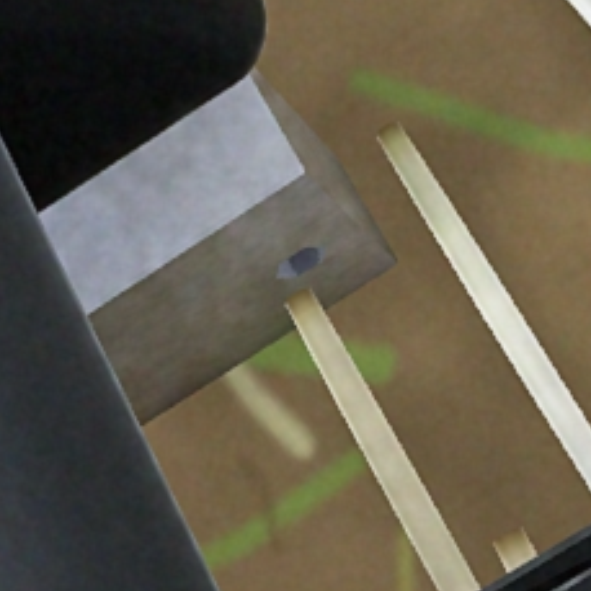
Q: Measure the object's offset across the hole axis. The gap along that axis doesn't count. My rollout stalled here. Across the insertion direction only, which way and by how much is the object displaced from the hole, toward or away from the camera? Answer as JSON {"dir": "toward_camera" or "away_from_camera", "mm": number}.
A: {"dir": "away_from_camera", "mm": 4}
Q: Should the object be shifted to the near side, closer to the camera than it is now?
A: Yes
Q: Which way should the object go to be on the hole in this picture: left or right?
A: right
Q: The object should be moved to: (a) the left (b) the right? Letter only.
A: b
